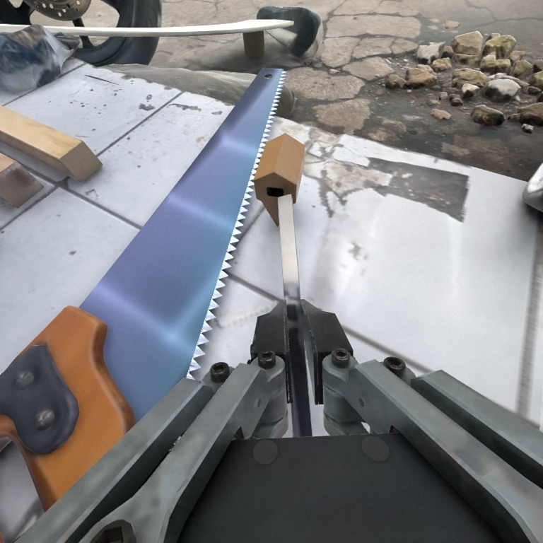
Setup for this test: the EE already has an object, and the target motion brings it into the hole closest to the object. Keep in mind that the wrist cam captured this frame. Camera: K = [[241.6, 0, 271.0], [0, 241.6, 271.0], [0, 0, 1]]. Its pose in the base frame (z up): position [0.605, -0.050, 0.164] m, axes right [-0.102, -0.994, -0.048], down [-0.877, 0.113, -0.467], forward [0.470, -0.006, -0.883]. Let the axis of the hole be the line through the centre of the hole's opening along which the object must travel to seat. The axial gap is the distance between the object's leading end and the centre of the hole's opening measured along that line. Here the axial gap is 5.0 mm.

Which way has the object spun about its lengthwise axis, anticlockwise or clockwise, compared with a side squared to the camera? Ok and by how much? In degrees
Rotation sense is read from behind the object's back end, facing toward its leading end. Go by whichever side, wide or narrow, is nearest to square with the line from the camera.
6 deg anticlockwise
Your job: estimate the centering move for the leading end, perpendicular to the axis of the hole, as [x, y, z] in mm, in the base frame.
[2.4, 7.6, -0.7]
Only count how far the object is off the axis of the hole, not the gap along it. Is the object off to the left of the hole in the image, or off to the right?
It's off to the right.
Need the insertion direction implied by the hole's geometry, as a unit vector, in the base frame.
[0.95, -0.31, 0.00]
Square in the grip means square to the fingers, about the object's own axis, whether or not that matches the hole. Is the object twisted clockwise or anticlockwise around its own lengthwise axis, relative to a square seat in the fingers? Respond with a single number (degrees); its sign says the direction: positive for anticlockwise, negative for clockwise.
8
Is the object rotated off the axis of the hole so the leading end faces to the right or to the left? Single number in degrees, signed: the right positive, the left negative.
-15
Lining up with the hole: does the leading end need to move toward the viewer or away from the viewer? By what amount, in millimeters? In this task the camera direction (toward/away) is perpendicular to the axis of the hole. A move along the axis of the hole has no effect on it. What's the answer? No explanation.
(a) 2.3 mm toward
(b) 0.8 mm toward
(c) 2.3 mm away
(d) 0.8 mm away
c
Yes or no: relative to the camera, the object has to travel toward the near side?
No
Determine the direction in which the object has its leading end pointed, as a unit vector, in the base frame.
[0.99, -0.07, 0.09]
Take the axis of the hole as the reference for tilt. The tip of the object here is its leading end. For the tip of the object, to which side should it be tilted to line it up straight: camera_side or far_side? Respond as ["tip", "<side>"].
["tip", "far_side"]
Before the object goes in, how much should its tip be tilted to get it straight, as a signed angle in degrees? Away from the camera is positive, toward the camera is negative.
+2°
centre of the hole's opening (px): (275, 192)
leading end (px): (285, 198)
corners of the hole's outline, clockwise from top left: (266, 187), (283, 188), (283, 197), (267, 195)
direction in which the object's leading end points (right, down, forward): [-0.04, -0.92, 0.39]
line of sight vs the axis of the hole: 46 deg
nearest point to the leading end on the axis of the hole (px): (273, 197)
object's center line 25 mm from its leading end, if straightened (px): (277, 226)
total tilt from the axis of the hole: 15 deg
